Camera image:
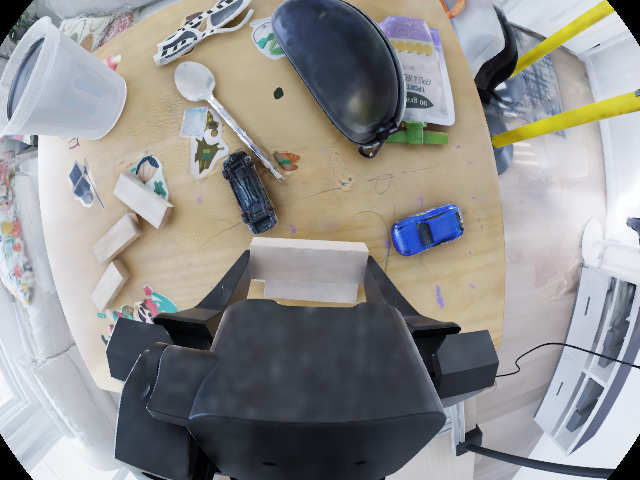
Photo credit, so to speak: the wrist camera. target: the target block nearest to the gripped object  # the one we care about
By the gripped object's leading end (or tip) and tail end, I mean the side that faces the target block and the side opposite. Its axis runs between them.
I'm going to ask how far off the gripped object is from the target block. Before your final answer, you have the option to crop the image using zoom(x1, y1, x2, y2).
zoom(180, 150, 390, 360)
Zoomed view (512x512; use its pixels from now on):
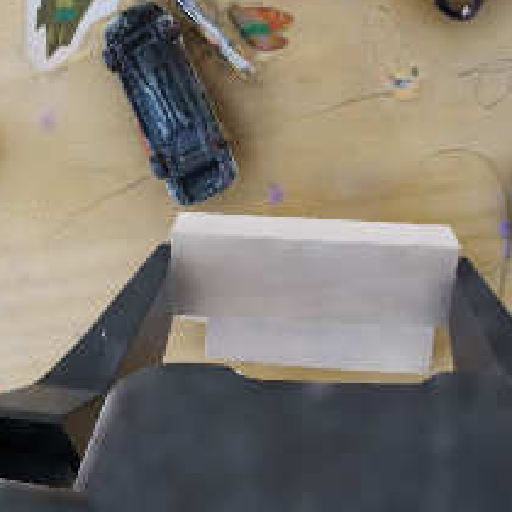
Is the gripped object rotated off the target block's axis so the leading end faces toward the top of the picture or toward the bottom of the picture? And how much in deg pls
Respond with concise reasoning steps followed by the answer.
Leading end at [313, 258]
10 mm back along its center line: [313, 275]
If it were straight, that would be at [311, 266]
The difference has a component of 9.4 px toward the bottom of the picture
At about 3.65 px/mm, that's 9.4 / 3.65 = 2.6 mm
Its tail end leans asin(2.6 / 10) = 15° that way, so its leading end points toward the top of the picture
Answer: 15 degrees up
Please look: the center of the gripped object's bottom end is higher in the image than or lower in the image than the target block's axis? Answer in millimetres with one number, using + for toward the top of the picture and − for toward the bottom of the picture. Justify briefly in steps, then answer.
Leading end at [313, 258], target block at [319, 333]
Gap along the axis ≈ 22.3 mm
Pushed straight on, it lands at [317, 244]
Its miss has a component of 89.2 px toward the top of the picture
Scale that way ≈ 3.01 px/mm
Offset = 89.2 / 3.01 = 29.6 mm
Answer: +29.6
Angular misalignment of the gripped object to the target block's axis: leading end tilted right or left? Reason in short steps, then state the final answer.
Leading end at [313, 258]
10 mm back along its center line: [313, 275]
If it were straight, that would be at [311, 266]
The difference has a component of 2.4 px right
At about 3.74 px/mm, that's 2.4 / 3.74 = 0.6 mm
Its tail end leans asin(0.6 / 10) = 3° that way, so its leading end points left
Answer: Left
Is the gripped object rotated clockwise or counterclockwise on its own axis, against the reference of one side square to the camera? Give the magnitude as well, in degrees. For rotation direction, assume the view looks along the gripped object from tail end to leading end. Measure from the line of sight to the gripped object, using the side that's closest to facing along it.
5 degrees clockwise
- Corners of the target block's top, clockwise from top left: [206, 287], [438, 305], [429, 376], [204, 359]
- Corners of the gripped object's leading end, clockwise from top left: [179, 210], [449, 224], [437, 302], [182, 290]
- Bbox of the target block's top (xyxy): [204, 287, 438, 376]
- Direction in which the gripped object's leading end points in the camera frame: [-0.05, -0.39, 0.92]
